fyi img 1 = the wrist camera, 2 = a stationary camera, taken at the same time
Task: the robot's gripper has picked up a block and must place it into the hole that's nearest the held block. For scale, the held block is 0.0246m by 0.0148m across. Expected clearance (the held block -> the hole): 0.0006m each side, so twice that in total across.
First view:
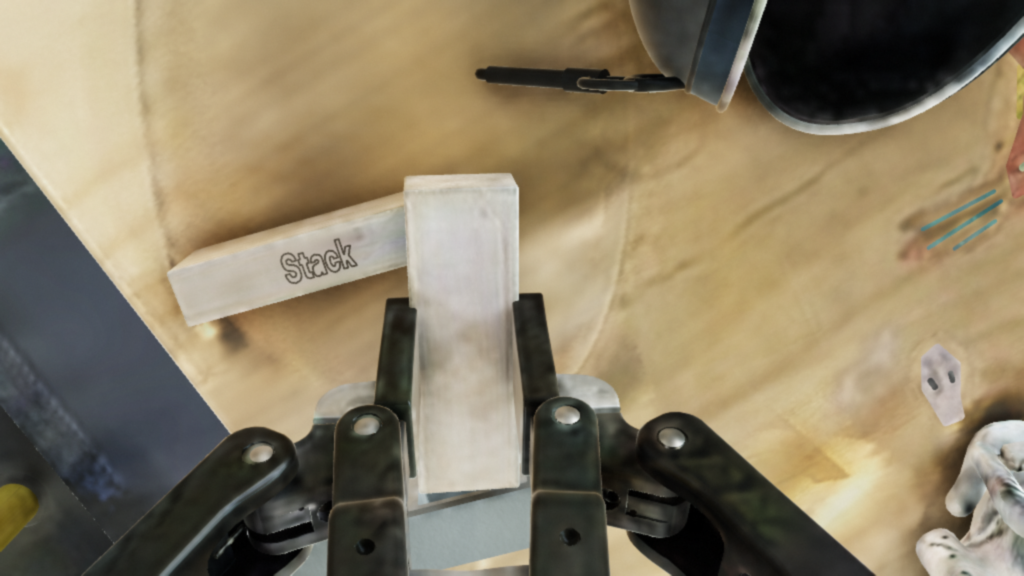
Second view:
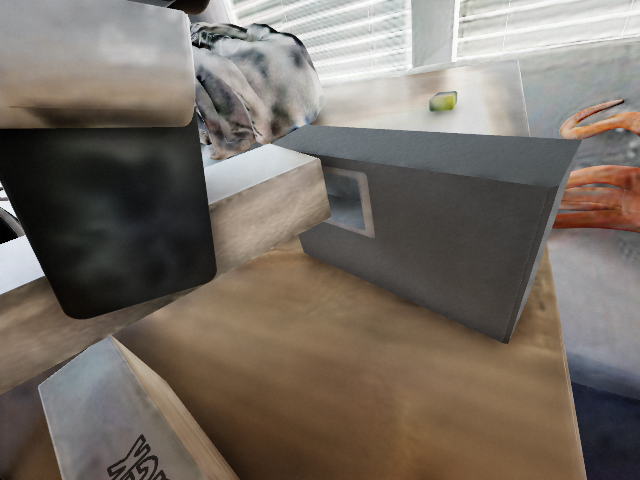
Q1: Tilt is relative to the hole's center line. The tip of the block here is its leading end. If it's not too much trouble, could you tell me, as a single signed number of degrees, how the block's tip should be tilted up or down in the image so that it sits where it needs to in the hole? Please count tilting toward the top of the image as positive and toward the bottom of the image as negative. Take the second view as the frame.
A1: +10°
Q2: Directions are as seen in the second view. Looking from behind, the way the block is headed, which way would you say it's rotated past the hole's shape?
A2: Counterclockwise.
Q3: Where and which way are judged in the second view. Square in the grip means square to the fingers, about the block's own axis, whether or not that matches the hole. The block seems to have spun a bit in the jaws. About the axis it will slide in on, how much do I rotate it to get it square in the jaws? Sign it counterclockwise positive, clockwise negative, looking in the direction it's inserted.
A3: -3°
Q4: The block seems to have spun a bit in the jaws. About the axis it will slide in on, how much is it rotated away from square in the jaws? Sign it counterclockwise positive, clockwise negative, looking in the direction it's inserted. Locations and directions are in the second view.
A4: 3°
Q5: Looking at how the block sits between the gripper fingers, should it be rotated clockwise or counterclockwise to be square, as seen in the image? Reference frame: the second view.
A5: Clockwise
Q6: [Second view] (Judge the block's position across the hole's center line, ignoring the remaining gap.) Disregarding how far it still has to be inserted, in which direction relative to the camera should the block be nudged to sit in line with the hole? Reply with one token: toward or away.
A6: away
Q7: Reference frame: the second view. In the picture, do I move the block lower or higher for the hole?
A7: Move it lower in the picture.
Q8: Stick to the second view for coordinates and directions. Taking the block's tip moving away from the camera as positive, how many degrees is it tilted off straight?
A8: -8°
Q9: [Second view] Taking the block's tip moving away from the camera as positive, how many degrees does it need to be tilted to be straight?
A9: 8°
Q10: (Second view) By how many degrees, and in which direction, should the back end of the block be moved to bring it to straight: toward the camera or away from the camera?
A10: 8°, toward the camera
